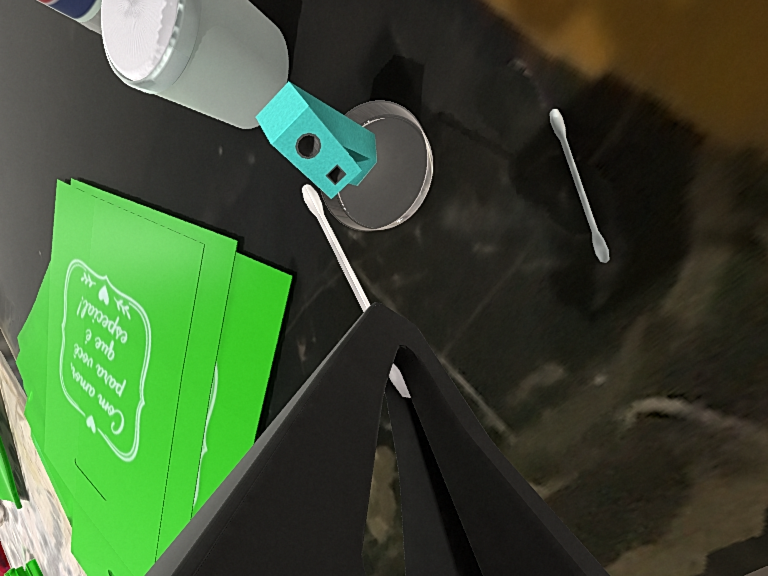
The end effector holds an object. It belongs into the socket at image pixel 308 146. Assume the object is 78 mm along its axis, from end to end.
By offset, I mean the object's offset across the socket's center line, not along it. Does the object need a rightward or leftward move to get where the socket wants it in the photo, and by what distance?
Rightward, 9.0 mm

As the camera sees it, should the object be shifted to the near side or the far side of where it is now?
the far side

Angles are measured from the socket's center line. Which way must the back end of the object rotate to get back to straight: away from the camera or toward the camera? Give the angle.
Toward the camera, 2°

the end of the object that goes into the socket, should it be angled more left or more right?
left

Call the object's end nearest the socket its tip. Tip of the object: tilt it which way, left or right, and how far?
3° to the left
